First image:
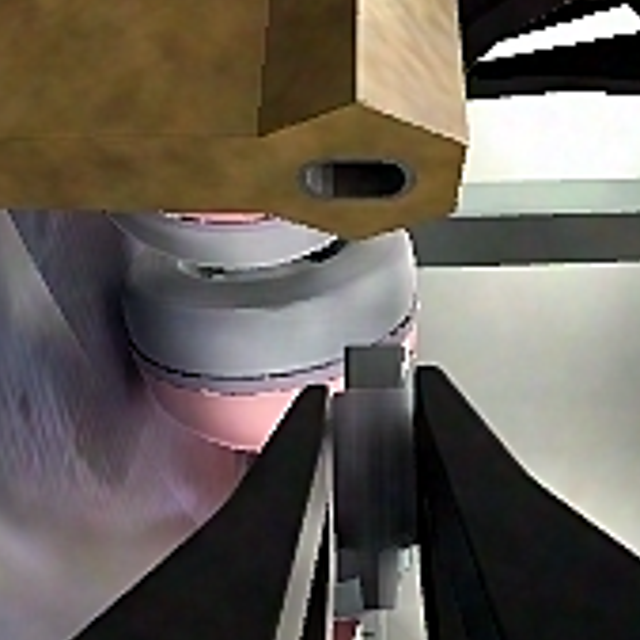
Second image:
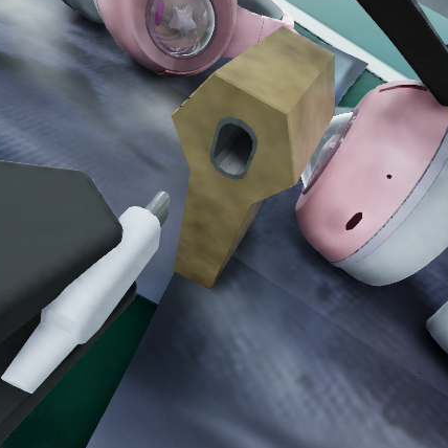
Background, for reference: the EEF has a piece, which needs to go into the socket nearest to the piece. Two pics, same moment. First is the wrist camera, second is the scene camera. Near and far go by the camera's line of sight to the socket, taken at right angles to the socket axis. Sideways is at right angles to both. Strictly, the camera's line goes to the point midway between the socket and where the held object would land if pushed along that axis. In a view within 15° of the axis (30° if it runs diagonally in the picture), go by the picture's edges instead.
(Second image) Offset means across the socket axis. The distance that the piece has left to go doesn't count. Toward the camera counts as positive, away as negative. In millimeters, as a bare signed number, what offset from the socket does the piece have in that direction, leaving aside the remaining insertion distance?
1.7

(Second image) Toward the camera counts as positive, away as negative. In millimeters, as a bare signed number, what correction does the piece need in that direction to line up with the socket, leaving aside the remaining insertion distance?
-1.7

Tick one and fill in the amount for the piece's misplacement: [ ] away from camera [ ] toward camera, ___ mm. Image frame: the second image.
Toward camera, 1.7 mm

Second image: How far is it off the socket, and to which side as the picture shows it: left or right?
2.7 mm to the left

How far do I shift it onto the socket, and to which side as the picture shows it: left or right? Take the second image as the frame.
2.7 mm to the right

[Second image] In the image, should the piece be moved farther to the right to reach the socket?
Yes

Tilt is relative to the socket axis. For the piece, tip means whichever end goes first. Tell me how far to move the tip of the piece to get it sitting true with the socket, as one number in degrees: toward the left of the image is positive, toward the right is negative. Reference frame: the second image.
-4°

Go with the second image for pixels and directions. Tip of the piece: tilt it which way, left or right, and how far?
4° to the right

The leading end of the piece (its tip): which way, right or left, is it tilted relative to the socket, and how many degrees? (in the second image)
Left, 4°
